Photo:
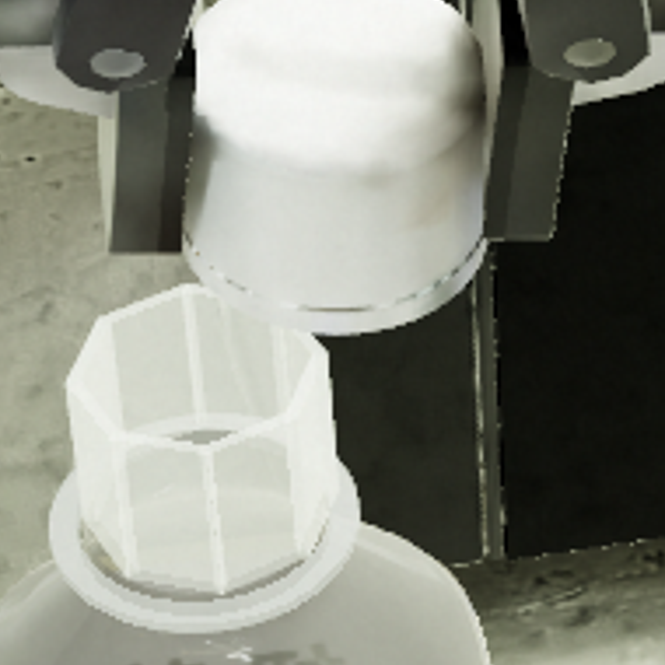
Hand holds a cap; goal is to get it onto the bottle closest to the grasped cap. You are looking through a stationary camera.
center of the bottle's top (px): (197, 366)
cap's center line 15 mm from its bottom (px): (332, 118)
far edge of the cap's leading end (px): (323, 126)
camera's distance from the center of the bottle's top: 56.9 cm
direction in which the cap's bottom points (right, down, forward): [-0.01, 0.72, 0.70]
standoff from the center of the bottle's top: 8.7 mm
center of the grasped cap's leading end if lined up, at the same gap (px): (191, 301)
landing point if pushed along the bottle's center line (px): (338, 294)
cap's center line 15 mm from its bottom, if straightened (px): (325, 114)

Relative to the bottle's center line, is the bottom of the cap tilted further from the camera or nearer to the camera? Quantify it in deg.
3° further

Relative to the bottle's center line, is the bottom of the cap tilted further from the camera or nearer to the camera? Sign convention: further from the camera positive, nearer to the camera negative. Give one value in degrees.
3

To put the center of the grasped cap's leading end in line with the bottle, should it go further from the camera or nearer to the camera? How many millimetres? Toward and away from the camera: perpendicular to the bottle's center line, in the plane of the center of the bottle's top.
9.4 mm nearer
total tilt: 4°
